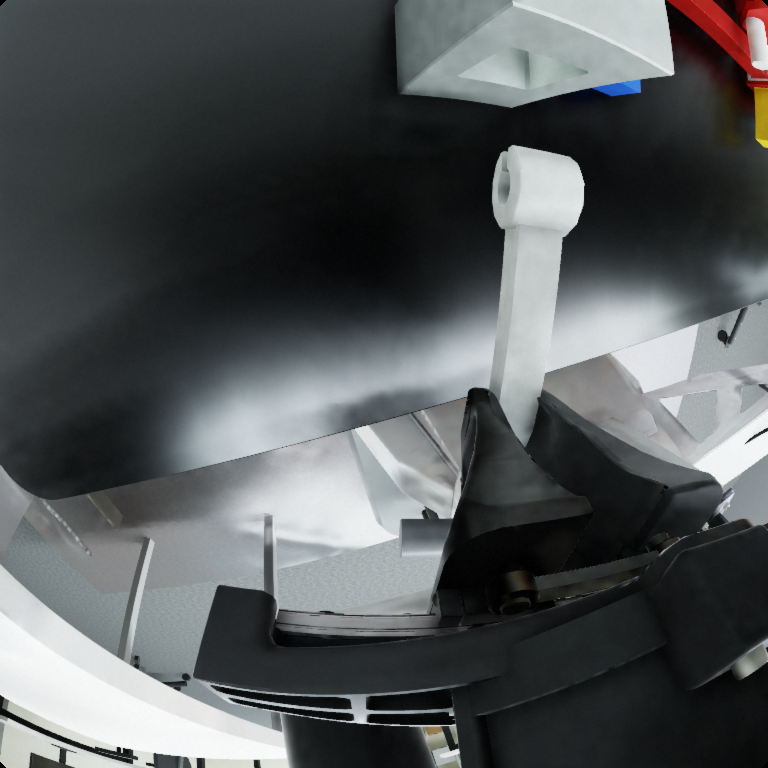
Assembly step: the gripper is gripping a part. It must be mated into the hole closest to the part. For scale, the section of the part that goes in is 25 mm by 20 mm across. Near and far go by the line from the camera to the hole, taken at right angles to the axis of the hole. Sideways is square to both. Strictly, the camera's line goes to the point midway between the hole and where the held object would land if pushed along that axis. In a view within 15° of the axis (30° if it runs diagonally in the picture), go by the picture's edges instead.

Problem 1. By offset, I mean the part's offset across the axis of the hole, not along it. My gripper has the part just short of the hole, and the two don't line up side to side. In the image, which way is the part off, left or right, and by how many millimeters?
Right, 4 mm
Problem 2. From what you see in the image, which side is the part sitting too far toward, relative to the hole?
The right
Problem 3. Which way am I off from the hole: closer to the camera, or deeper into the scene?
Deeper into the scene.
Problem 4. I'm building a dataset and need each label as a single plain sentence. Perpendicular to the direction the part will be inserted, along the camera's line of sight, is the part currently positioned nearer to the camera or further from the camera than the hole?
It is positioned further from the camera.
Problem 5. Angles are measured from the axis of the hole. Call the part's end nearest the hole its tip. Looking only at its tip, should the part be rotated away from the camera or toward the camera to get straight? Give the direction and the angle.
Toward the camera, 8°
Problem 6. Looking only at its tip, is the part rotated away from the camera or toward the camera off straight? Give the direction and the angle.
Away from the camera, 8°
